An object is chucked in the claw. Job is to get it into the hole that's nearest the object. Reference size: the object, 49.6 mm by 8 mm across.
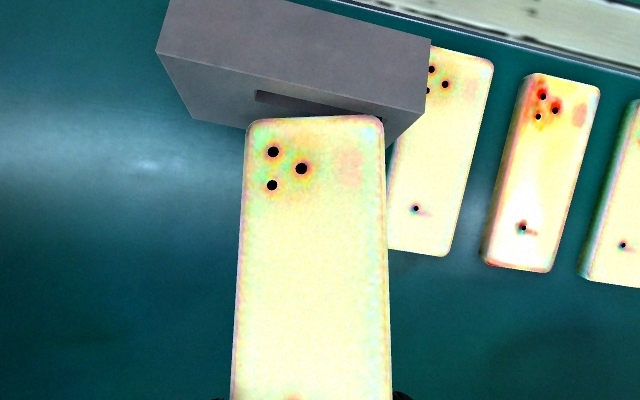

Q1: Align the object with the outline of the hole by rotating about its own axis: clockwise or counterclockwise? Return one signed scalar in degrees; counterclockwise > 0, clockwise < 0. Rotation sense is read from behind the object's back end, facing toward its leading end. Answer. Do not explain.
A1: -16
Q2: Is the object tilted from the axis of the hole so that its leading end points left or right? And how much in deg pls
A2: Left, 8 deg
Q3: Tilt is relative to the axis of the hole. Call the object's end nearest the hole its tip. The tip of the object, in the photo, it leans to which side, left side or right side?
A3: left
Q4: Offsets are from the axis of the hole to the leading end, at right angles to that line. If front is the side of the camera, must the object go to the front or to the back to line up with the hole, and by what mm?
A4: To the back, 2.1 mm.
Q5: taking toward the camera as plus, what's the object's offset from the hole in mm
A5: +2.1 mm
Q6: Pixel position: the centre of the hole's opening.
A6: (321, 109)
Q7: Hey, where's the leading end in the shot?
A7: (314, 119)
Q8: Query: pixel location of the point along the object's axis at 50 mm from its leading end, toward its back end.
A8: (312, 259)
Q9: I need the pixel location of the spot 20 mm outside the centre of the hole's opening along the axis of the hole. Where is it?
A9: (313, 159)
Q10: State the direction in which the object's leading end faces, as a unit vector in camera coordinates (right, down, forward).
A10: [0.01, -0.98, 0.19]
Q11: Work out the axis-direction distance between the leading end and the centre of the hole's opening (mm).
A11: 5.5 mm
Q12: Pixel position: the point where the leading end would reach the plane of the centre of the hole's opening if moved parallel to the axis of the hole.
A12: (316, 106)
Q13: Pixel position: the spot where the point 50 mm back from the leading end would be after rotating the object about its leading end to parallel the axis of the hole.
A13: (290, 257)
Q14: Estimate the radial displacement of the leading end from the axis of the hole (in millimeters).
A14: 2.9 mm
